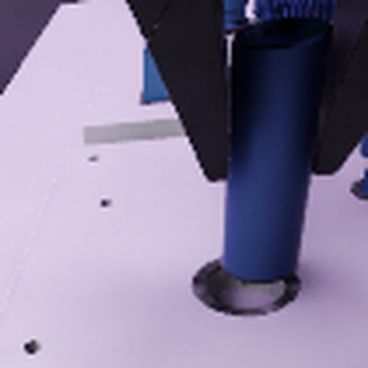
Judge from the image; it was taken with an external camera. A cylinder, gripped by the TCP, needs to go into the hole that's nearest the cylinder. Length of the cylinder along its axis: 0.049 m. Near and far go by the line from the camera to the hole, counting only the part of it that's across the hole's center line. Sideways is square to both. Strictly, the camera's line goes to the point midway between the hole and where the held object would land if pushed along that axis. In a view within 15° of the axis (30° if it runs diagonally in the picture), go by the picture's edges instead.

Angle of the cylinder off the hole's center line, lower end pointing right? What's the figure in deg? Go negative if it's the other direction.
0
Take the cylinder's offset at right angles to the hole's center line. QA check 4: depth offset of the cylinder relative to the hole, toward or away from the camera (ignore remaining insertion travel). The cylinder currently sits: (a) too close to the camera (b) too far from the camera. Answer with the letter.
b
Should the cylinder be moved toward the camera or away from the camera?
toward the camera
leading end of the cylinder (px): [259, 264]
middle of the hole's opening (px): [244, 283]
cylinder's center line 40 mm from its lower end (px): [276, 84]
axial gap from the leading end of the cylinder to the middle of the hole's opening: 3 mm
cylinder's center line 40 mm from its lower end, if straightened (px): [276, 85]
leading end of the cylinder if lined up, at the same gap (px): [245, 274]
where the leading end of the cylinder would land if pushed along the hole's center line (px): [258, 274]
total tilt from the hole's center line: 1 deg
